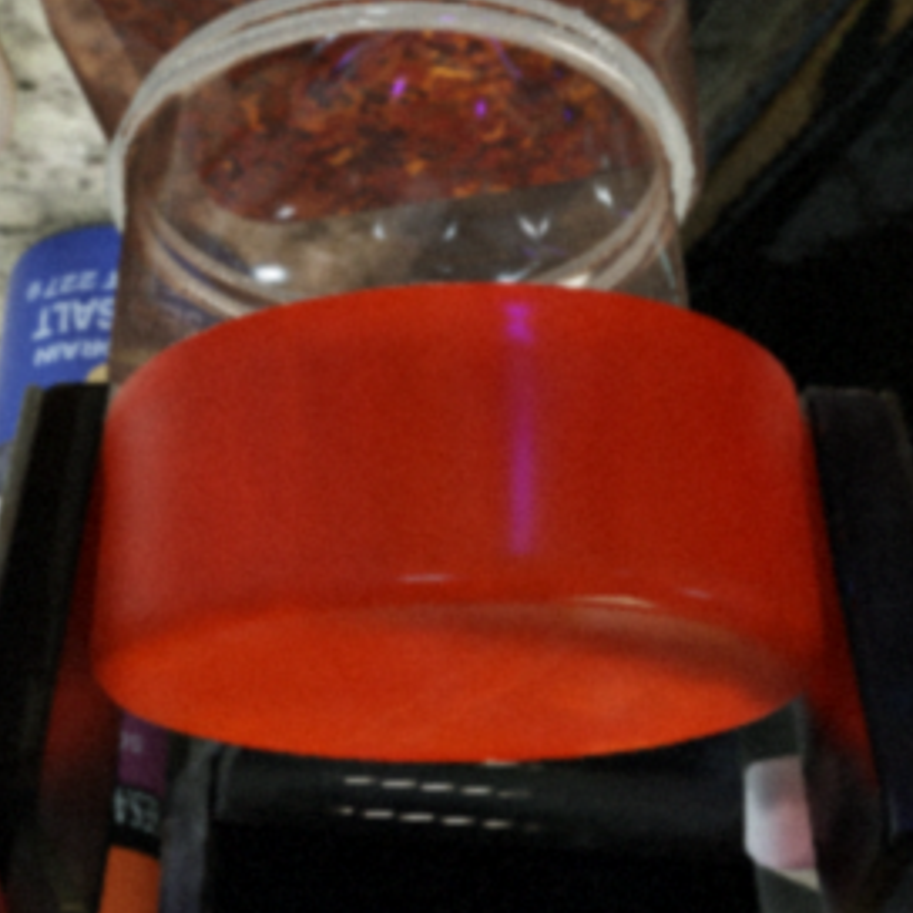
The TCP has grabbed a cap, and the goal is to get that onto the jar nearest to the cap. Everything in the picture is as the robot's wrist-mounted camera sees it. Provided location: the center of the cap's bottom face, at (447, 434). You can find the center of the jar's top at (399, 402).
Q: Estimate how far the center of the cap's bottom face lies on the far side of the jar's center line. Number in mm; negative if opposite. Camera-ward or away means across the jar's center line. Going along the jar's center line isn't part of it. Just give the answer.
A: -3
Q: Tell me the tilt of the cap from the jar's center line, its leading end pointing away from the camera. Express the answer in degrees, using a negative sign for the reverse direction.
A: -4
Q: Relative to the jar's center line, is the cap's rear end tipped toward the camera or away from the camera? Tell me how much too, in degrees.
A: 4 degrees away
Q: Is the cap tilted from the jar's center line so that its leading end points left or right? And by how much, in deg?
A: 0 degrees
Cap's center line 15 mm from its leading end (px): (450, 609)
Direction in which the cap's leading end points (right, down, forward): [0.01, -0.90, 0.44]
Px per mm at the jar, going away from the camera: 5.4
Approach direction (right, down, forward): [0.01, -0.86, 0.51]
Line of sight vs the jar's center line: 62 degrees
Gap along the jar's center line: 4 mm
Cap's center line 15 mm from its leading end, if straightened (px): (451, 605)
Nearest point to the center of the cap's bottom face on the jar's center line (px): (400, 448)
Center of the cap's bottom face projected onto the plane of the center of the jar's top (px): (445, 387)
